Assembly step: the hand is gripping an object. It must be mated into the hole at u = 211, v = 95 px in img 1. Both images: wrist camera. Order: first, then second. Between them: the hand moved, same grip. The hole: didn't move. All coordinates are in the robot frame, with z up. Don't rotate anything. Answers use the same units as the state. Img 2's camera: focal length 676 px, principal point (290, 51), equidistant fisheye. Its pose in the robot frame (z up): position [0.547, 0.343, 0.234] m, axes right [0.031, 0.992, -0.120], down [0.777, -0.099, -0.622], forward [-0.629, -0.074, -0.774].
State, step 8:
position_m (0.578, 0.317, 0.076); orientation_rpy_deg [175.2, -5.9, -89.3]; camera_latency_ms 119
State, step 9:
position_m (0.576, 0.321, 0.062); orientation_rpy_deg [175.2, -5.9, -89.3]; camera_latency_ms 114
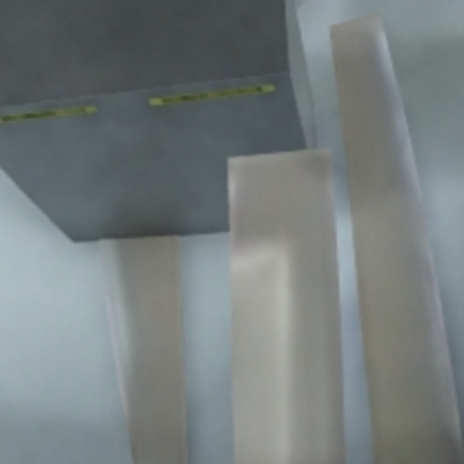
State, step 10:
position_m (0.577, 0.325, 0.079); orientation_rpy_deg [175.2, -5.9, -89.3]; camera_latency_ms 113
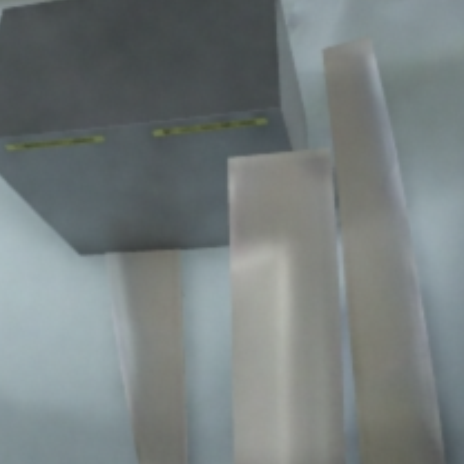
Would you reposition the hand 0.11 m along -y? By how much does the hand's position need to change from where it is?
(0.000, -0.110, 0.000)
